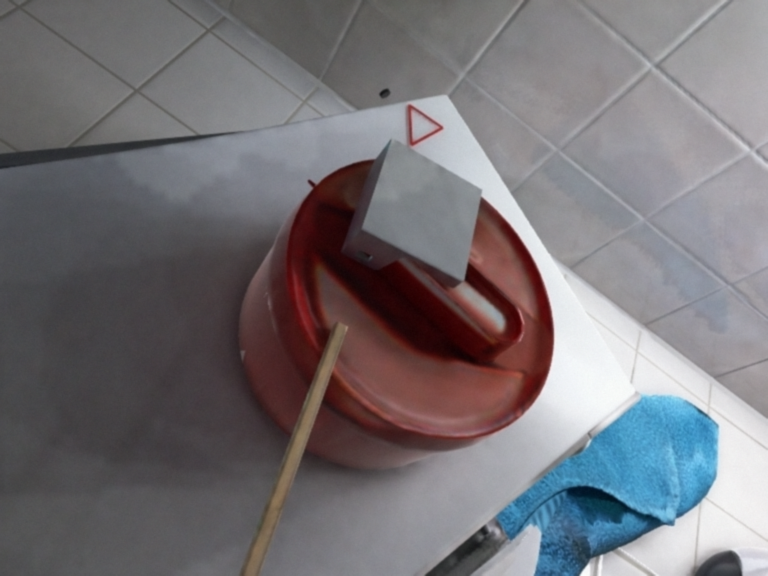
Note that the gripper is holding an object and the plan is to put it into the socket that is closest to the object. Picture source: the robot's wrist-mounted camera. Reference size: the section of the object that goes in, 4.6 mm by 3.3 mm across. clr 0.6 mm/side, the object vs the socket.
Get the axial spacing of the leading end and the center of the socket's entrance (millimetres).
30.1 mm
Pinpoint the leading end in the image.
x=340, y=325
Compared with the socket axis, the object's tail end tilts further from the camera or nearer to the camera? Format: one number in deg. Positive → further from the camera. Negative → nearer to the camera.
-5
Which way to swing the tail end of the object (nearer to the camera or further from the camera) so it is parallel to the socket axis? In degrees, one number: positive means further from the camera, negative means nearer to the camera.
5
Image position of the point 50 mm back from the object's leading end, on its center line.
x=293, y=457
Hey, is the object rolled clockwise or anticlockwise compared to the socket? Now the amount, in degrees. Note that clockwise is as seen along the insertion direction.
Can't tell exactly from this view: somewhere between 8° clockwise and 25° anticlockwise. A closer look or another angle would help.
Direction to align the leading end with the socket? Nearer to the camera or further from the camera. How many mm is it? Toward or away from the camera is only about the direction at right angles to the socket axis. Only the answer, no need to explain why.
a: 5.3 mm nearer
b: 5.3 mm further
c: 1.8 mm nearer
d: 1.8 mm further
c
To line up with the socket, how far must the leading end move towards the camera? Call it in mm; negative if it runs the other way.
1.8
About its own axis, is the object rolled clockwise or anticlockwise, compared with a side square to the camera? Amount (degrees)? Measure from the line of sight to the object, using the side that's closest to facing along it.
Unclear from this view: somewhere between 41° clockwise and 9° clockwise. I'd look again from closer, or from another side.
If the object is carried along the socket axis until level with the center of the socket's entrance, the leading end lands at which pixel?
x=362, y=258
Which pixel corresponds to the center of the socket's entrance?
x=363, y=256
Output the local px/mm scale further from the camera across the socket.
1.6
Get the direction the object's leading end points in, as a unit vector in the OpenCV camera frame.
[0.24, -0.74, 0.63]
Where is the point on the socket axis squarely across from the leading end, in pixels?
x=341, y=323
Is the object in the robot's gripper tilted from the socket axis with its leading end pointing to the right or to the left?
right
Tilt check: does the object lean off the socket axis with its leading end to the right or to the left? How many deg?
right, 2°
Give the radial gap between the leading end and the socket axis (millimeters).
1.8 mm
